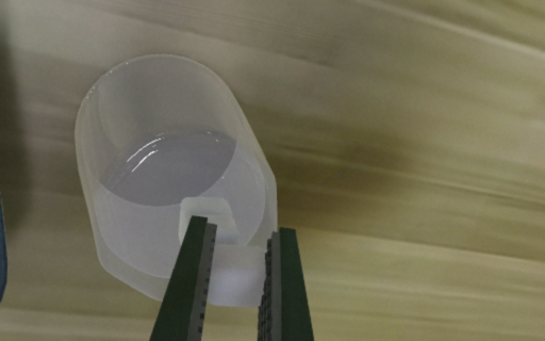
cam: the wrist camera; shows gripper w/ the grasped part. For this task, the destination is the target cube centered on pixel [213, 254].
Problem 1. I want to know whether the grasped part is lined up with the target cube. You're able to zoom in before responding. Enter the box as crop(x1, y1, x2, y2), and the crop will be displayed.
crop(140, 180, 290, 330)
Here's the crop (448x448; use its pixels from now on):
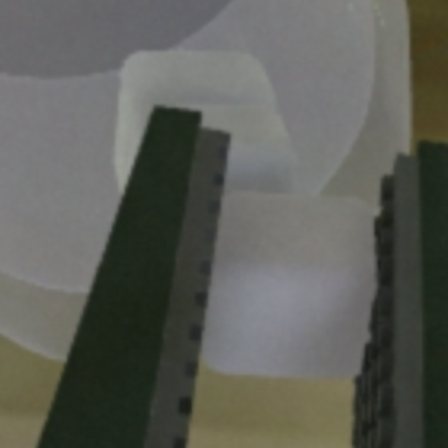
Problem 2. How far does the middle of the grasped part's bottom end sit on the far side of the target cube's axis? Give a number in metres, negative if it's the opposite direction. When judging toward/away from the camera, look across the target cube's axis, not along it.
+0.002
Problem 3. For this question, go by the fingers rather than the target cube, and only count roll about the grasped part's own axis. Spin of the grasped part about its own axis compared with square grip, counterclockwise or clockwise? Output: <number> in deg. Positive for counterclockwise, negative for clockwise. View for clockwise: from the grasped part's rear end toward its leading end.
+5
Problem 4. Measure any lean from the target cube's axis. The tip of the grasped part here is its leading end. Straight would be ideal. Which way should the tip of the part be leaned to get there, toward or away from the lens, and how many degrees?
Toward the lens, 5°
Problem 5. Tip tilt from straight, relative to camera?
5° away from the camera.
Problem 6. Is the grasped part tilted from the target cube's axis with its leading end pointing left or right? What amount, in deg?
14 degrees right
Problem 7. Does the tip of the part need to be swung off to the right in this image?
No.
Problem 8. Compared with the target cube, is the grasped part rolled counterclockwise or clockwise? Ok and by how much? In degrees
5 degrees counterclockwise
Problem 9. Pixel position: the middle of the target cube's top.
(220, 223)
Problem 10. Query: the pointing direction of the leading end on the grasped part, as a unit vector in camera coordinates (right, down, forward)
[-0.02, -0.38, 0.92]
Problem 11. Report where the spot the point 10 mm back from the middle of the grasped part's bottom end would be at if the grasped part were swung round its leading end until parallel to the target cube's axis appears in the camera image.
(315, 292)
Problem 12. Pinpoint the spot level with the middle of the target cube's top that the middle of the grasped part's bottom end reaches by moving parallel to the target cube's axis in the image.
(282, 216)
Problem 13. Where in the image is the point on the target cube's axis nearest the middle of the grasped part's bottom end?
(228, 246)
